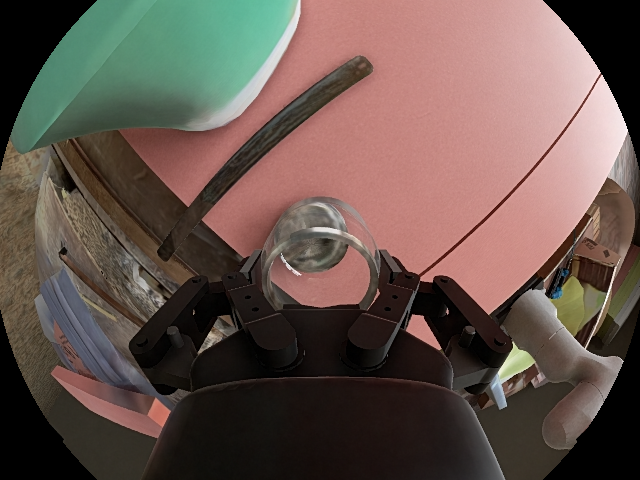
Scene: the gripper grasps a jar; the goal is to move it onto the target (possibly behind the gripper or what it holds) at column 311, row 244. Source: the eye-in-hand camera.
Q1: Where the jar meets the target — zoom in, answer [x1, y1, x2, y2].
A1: [240, 200, 390, 350]
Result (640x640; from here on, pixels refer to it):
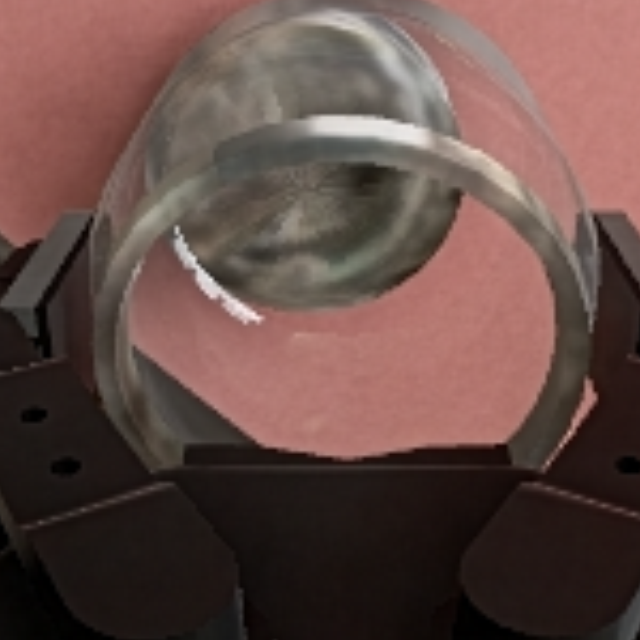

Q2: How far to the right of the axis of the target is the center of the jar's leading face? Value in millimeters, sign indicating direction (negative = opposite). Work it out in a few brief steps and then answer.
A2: Leading end at x=345, y=181, target at x=303, y=189
Gap along the axis ≈ 19.8 mm
Pushed straight on, it lands at x=344, y=138
Its miss has a component of 40.7 px to the right
Scale that way ≈ 4.8 px/mm
Offset = 40.7 / 4.8 = 8.5 mm
Answer: 8.5

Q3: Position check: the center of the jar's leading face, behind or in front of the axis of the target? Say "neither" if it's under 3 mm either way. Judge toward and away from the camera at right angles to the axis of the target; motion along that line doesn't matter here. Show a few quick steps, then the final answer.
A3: Leading end at x=345, y=181, target at x=303, y=189
Gap along the axis ≈ 19.8 mm
Pushed straight on, it lands at x=344, y=138
Its miss has a component of 51.7 px toward the viewer
Scale that way ≈ 4.34 px/mm
Offset = 51.7 / 4.34 = 11.9 mm
Answer: in front

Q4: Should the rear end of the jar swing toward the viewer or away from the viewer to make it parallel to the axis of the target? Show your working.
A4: If it were straight, the jar would be seen about 26° from end-on
It's seen about 23° from end-on
Its rear end leans 26 - 23 = 3° toward the viewer, so its leading end points away from the viewer
Answer: away

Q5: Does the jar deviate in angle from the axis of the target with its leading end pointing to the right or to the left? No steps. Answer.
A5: right
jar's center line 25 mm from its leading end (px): x=344, y=241
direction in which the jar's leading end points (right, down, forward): [0.01, -0.38, 0.92]
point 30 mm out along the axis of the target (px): x=299, y=263
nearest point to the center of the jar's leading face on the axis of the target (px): x=300, y=236
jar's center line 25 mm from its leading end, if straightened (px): x=348, y=248
